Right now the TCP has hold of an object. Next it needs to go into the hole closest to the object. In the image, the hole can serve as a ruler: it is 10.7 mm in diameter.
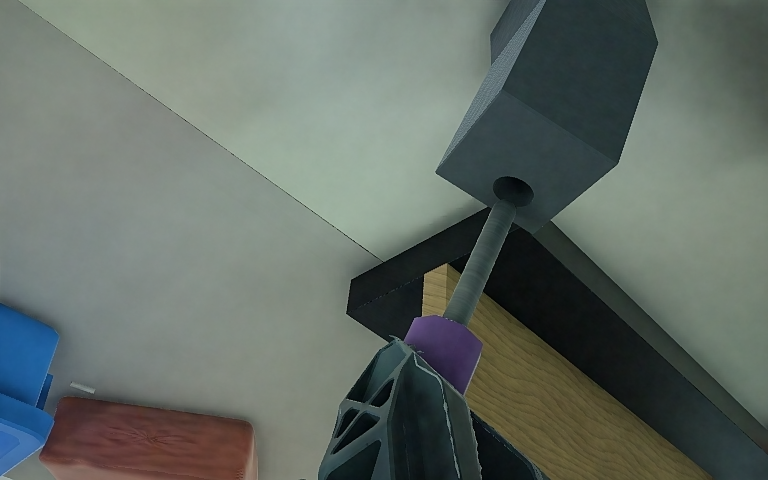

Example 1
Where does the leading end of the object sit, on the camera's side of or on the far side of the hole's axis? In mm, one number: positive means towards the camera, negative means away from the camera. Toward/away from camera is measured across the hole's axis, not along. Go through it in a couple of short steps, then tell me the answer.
Leading end at (507, 202), hole at (513, 191)
Gap along the axis ≈ 1.0 mm
Pushed straight in, it lands at (509, 200)
Its miss has a component of 9.2 px away from the camera
Scale that way ≈ 2.55 px/mm
Offset = 9.2 / 2.55 = 3.6 mm
Final answer: -3.6
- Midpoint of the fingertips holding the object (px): (421, 373)
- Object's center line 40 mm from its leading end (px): (451, 329)
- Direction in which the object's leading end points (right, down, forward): [0.41, -0.74, 0.53]
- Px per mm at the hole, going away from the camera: 2.6
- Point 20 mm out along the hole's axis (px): (487, 251)
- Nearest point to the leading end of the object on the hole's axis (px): (511, 194)
